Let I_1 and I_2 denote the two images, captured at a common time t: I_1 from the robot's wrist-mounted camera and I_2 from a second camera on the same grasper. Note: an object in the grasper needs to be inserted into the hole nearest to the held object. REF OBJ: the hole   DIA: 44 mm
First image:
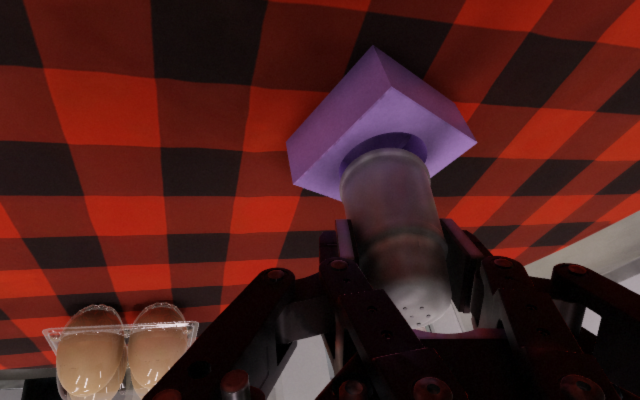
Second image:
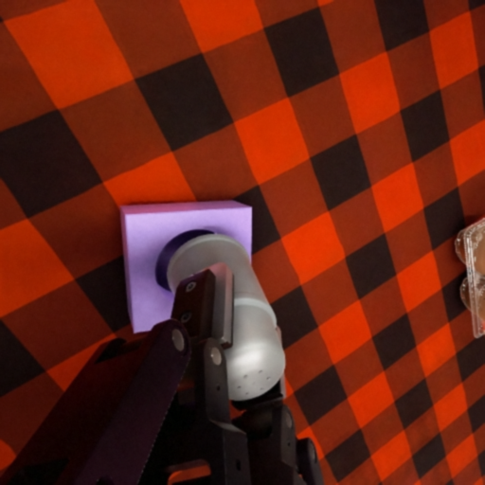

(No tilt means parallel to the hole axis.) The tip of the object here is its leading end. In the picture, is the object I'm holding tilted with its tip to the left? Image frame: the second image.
No
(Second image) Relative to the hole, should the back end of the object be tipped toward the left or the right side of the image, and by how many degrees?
Toward the right side, 5 degrees
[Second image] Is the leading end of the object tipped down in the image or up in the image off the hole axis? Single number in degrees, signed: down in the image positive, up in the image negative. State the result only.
-16
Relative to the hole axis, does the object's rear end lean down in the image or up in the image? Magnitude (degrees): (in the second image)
Down, 16°
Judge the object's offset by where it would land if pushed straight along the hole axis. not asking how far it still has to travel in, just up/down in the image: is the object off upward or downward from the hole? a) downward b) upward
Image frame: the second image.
b
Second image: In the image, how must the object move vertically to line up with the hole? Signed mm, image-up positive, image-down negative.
-2 mm
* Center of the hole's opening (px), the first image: [382, 165]
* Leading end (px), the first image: [383, 184]
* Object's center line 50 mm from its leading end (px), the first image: [401, 264]
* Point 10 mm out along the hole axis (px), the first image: [388, 181]
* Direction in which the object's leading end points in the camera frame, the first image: [-0.01, -0.64, 0.76]
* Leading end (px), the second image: [209, 269]
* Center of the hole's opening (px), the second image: [196, 269]
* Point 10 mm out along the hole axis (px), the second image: [202, 275]
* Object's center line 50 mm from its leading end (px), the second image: [235, 337]
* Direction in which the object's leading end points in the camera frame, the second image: [-0.29, -0.49, 0.82]
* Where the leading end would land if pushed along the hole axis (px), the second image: [204, 265]
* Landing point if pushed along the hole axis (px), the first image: [379, 172]
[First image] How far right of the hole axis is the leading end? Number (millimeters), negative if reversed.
-3
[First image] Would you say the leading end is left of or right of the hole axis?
Left
